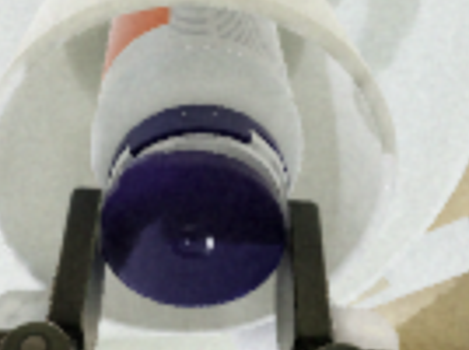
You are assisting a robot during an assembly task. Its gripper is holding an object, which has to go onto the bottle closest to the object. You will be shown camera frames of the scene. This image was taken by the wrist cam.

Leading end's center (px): (190, 226)
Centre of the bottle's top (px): (198, 212)
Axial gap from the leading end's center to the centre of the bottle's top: 2.3 mm
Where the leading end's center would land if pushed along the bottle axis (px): (190, 219)
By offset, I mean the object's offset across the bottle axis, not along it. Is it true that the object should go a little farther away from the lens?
No
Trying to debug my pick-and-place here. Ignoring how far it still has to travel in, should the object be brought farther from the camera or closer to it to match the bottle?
Closer
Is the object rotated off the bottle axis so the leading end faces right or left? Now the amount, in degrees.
Right, 2°
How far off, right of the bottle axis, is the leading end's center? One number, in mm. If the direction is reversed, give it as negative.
-1.7
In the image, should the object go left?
No
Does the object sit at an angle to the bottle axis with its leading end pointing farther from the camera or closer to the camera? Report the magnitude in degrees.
Farther, 1°
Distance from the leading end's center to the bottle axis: 2.4 mm
